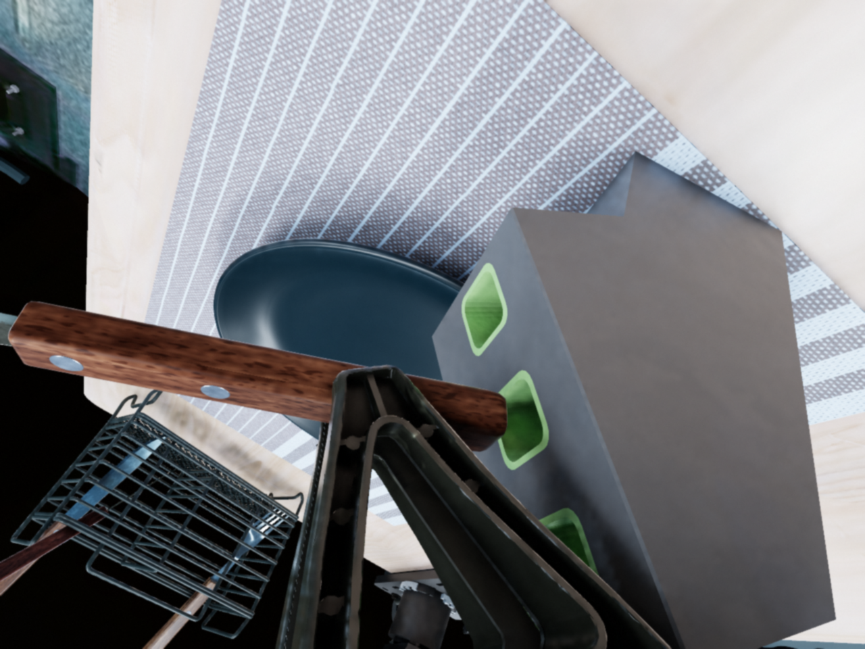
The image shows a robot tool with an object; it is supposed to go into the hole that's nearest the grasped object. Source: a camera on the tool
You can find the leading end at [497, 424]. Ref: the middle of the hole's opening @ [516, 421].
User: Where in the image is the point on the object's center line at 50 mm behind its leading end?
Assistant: [283, 383]
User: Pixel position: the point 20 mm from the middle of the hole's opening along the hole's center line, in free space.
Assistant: [445, 428]
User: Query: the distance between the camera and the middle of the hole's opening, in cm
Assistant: 13.6 cm
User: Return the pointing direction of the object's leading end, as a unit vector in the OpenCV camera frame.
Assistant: [0.95, 0.22, 0.23]
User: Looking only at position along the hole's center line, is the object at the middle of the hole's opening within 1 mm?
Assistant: No
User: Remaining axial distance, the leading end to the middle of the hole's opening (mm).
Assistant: 9.6 mm
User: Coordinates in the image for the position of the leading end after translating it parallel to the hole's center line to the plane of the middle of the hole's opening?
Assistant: [531, 420]
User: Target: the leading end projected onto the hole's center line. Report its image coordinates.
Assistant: [483, 424]
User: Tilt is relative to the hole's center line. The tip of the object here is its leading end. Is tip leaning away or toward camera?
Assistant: toward
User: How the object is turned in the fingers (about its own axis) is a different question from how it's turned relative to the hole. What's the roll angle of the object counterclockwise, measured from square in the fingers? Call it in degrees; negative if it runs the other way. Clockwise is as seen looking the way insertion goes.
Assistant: -2
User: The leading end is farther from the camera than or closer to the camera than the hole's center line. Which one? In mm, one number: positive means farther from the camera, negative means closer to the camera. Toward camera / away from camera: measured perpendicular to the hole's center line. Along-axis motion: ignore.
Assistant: -6.8
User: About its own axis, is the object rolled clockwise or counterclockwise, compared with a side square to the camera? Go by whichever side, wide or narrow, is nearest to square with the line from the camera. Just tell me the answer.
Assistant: Counterclockwise
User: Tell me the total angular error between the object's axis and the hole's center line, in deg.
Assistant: 16°
